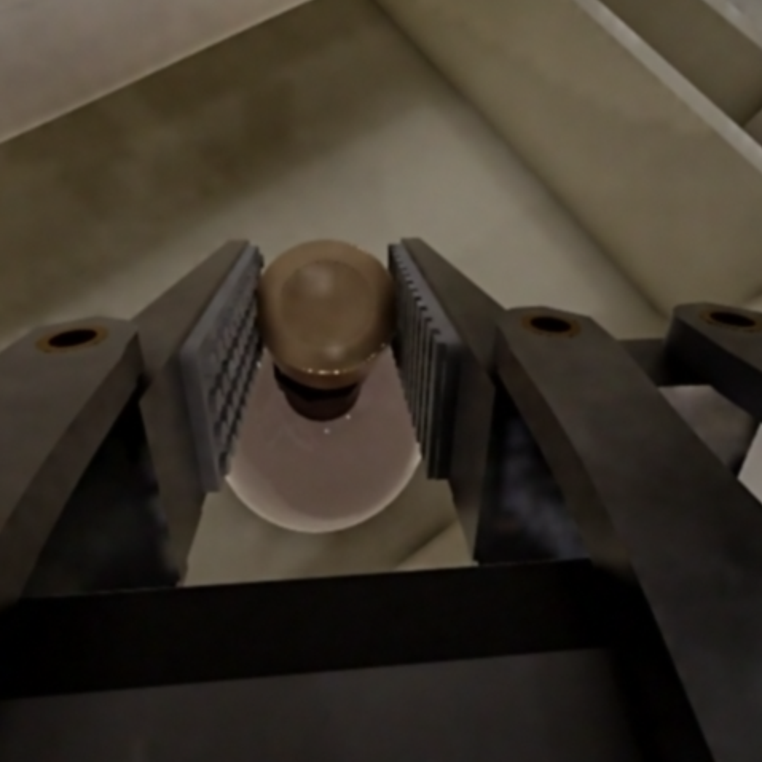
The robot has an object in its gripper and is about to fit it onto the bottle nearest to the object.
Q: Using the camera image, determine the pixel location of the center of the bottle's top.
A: (321, 352)

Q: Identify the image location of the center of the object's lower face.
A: (328, 326)

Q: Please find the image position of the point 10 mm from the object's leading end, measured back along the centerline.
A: (327, 310)

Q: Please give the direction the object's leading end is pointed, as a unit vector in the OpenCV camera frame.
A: [-0.07, 0.31, 0.95]

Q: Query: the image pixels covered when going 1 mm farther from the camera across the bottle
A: 4.1

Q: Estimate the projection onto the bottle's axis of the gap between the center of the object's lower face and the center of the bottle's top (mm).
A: 3.4 mm

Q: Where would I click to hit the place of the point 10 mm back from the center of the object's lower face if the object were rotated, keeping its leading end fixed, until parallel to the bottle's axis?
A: (328, 308)

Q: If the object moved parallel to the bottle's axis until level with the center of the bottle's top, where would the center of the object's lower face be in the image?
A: (328, 332)

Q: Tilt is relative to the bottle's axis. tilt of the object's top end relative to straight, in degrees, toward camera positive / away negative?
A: +3°

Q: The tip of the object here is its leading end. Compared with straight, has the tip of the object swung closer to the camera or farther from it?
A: farther

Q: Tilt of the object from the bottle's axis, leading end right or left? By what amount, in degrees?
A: Right, 1°

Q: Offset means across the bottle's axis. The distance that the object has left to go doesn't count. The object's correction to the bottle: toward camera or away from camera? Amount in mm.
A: Toward camera, 4.9 mm.

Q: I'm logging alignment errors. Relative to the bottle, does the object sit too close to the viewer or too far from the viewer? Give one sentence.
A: It sits too far from the viewer.
